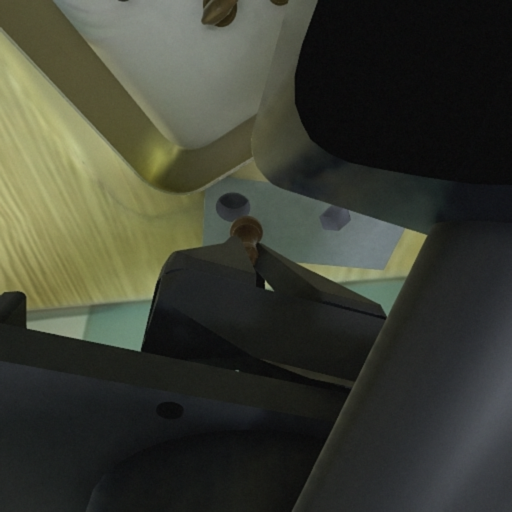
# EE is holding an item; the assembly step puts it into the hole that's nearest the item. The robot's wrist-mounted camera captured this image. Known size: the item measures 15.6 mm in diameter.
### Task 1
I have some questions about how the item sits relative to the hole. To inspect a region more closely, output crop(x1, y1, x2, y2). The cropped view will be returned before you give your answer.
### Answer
crop(170, 110, 320, 260)
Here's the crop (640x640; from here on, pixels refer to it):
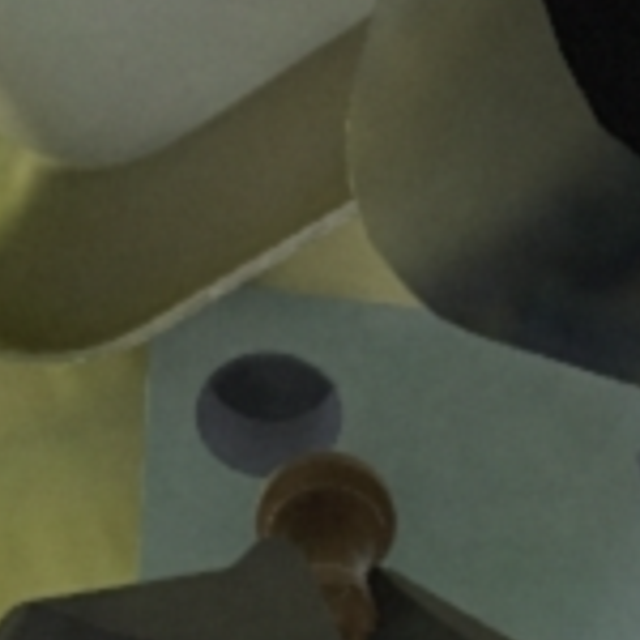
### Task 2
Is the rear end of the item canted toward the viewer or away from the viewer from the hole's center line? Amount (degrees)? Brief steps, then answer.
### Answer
If it were straight, the item would be seen about 35° from end-on
It's seen about 28° from end-on
Its rear end leans 35 - 28 = 7° toward the viewer, so its leading end points away from the viewer
Answer: toward, 7°
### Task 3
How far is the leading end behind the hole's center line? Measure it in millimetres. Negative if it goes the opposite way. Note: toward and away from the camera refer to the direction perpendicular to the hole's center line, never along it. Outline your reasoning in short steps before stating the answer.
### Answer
Leading end at (325, 511), hole at (269, 417)
Gap along the axis ≈ 34.6 mm
Pushed straight in, it lands at (322, 356)
Its miss has a component of 61.6 px toward the viewer
Scale that way ≈ 6.64 px/mm
Offset = 61.6 / 6.64 = 9.3 mm
Answer: -9.3
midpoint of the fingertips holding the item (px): (311, 605)
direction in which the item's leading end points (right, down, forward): [-0.02, -0.53, 0.84]
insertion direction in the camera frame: [-0.03, -0.64, 0.77]
